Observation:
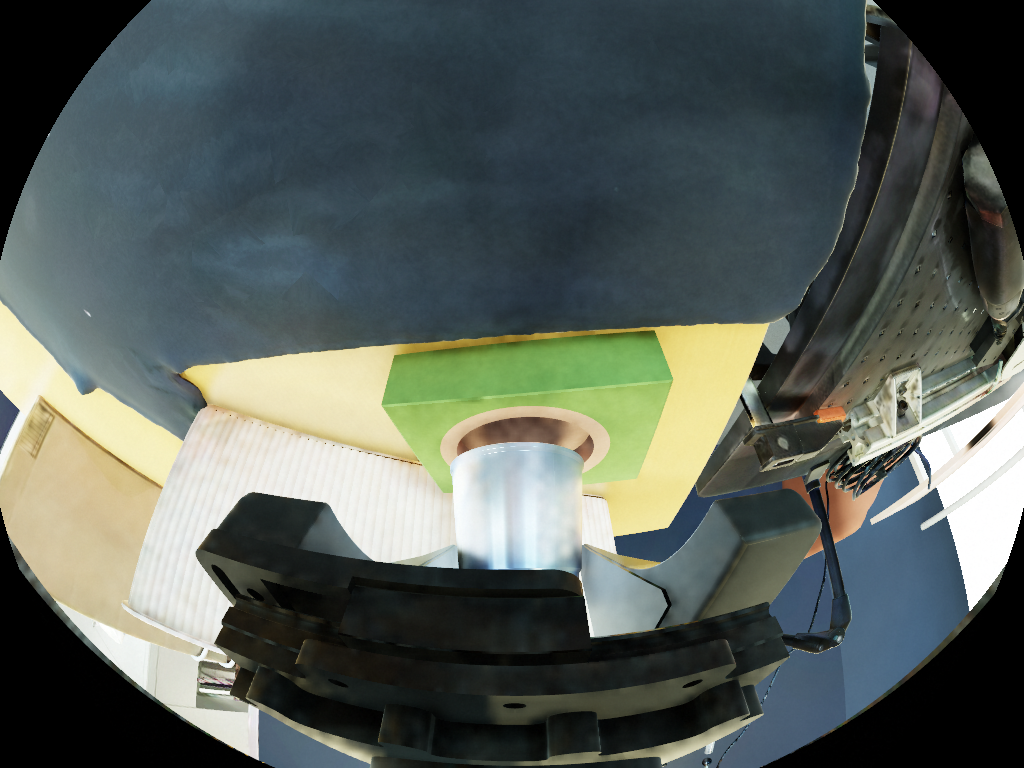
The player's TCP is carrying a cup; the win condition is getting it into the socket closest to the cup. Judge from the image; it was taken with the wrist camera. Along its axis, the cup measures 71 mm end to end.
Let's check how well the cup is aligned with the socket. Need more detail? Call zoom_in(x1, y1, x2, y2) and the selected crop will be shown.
zoom_in(380, 290, 700, 610)
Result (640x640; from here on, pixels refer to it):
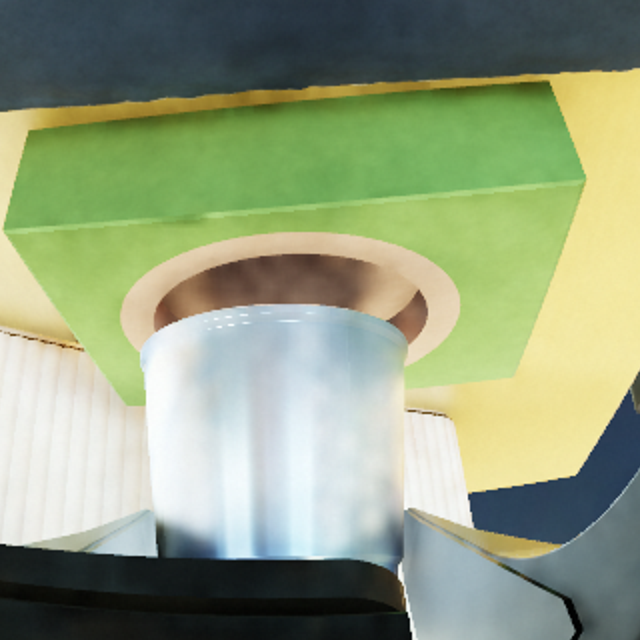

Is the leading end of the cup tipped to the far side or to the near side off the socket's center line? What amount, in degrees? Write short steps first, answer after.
If it were straight, the cup would be seen about 64° from end-on
It's seen about 69° from end-on
Its rear end leans 69 - 64 = 5° to the far side, so its leading end points to the near side
Answer: Near side, 5 degrees

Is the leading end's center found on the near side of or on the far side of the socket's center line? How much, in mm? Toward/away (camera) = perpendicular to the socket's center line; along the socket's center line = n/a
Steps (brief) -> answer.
Leading end at (274, 357), socket at (290, 327)
Gap along the axis ≈ 10.2 mm
Pushed straight in, it lands at (273, 321)
Its miss has a component of 6.5 px to the near side
Scale that way ≈ 1.85 px/mm
Offset = 6.5 / 1.85 = 3.5 mm
Answer: Near side, 3.5 mm
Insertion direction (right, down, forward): [-0.01, -0.77, 0.64]
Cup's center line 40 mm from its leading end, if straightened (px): (277, 512)
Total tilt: 5 degrees
